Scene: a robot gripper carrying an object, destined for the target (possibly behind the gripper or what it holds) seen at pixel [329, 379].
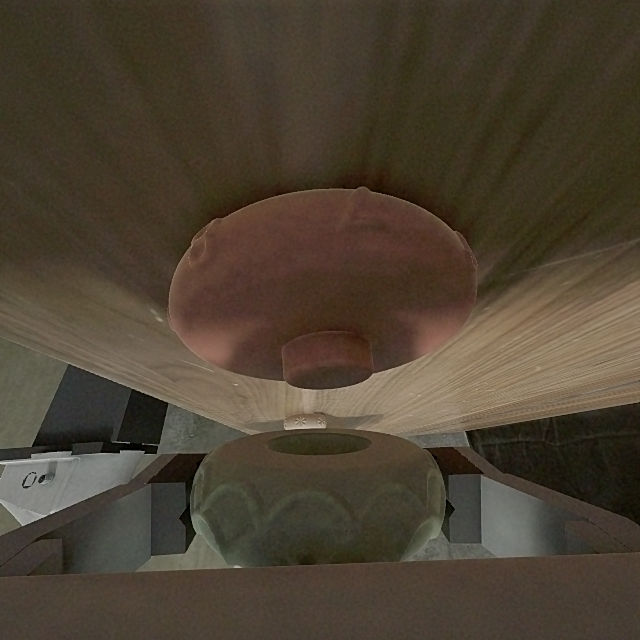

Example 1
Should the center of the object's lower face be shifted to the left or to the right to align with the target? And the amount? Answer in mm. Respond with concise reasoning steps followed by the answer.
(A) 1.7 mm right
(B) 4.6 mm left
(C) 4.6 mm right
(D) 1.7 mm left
Leading end at (318, 441), target at (329, 379)
Gap along the axis ≈ 14.8 mm
Pushed straight on, it lands at (315, 392)
Its miss has a component of 14.8 px to the left
Scale that way ≈ 3.23 px/mm
Offset = 14.8 / 3.23 = 4.6 mm
Final answer: C
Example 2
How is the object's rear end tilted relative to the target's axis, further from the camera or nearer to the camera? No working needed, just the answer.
further
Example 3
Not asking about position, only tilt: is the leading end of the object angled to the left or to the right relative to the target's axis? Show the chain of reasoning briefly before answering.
Leading end at (318, 441)
20 mm back along its center line: (318, 519)
If it were straight, that would be at (323, 525)
The difference has a component of 4.7 px to the left
At about 3.65 px/mm, that's 4.7 / 3.65 = 1.3 mm
Its rear end leans asin(1.3 / 20) = 4° that way, so its leading end points to the right
Final answer: right
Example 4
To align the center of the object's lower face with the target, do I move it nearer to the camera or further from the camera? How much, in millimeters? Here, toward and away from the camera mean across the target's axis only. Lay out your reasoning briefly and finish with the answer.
Leading end at (318, 441), target at (329, 379)
Gap along the axis ≈ 14.8 mm
Pushed straight on, it lands at (315, 392)
Its miss has a component of 11.4 px further from the camera
Scale that way ≈ 0.8 px/mm
Offset = 11.4 / 0.8 = 14.2 mm
Final answer: nearer, 14.2 mm
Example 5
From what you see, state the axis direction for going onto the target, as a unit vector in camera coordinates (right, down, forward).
[-0.07, -0.87, 0.49]
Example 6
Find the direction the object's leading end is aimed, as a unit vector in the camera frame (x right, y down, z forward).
[-0.01, -0.96, 0.27]
